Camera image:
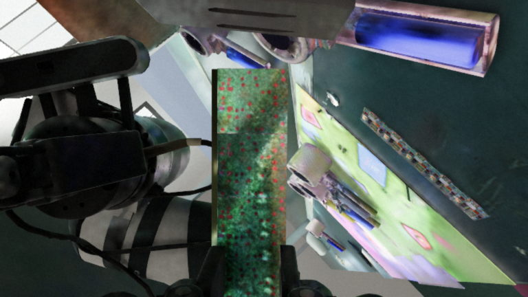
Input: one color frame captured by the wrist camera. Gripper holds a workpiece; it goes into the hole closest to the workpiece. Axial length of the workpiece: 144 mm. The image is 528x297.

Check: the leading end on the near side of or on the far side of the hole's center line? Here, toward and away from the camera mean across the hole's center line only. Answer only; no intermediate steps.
Near side
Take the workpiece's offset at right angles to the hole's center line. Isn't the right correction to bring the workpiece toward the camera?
No
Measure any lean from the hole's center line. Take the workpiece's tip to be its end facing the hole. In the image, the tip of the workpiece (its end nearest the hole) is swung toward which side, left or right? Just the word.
left
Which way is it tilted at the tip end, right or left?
left
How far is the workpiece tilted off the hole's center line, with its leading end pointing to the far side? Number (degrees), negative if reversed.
-0.6
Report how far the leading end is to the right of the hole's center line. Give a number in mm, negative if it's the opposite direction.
-0.5
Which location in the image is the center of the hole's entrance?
(254, 29)
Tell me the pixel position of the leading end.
(249, 69)
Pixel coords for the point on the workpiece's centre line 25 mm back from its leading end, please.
(249, 125)
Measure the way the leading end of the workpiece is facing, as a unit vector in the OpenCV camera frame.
[0.01, -1.00, -0.06]
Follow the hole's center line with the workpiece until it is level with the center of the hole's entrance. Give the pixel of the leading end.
(254, 27)
